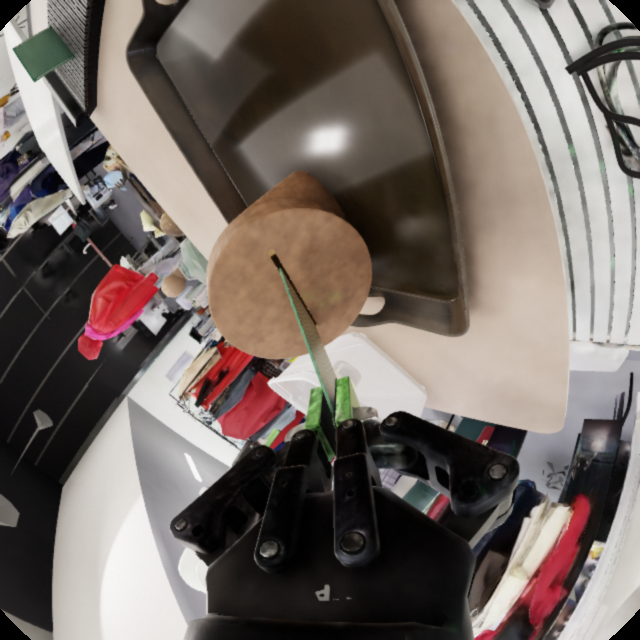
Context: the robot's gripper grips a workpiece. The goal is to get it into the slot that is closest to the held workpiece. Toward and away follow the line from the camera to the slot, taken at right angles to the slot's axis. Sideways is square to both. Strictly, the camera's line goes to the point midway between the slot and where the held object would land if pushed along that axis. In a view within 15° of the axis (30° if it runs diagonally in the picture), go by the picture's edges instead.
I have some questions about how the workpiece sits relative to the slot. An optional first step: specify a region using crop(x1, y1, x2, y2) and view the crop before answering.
crop(200, 130, 440, 370)
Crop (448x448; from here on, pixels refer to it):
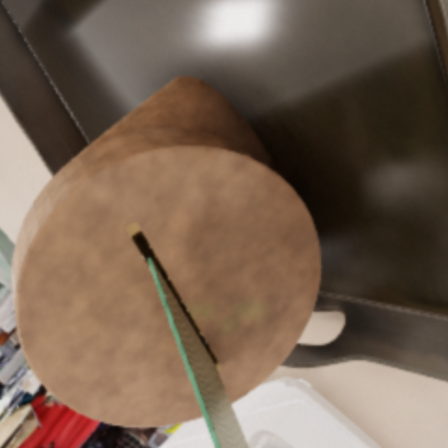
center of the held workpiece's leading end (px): (185, 318)
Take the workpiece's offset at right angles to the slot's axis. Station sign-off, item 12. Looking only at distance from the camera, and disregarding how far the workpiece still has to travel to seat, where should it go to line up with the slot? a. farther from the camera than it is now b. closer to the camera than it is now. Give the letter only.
b
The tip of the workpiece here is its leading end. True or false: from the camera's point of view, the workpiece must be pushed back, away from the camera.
False
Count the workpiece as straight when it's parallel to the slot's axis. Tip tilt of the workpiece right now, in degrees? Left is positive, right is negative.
-6.8°
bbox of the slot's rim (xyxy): [130, 230, 218, 367]
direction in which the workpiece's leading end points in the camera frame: [-0.31, -0.72, 0.62]
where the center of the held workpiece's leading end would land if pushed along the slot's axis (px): (180, 310)
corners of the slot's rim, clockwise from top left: (130, 236), (141, 230), (218, 362), (210, 367)
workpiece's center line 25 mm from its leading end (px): (201, 359)
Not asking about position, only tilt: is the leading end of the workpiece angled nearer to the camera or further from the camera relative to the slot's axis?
nearer
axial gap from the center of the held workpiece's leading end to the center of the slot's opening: 7.0 mm
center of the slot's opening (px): (178, 305)
